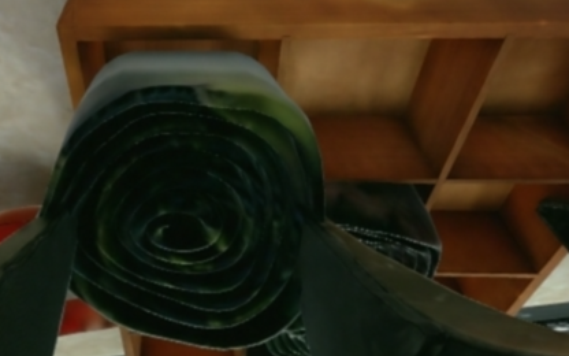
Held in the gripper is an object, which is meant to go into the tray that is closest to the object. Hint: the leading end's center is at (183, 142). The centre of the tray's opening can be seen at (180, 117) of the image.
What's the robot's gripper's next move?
Swing the object's tail end 22° away from the viewer, pivoting on its leading end. Shift the object 1.6 mm to the left. Then push it straight in.
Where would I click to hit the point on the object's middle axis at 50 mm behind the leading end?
(181, 209)
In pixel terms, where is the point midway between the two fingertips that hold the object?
(183, 202)
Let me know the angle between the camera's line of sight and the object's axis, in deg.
24°
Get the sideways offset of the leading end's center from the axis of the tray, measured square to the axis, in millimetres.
1.8 mm
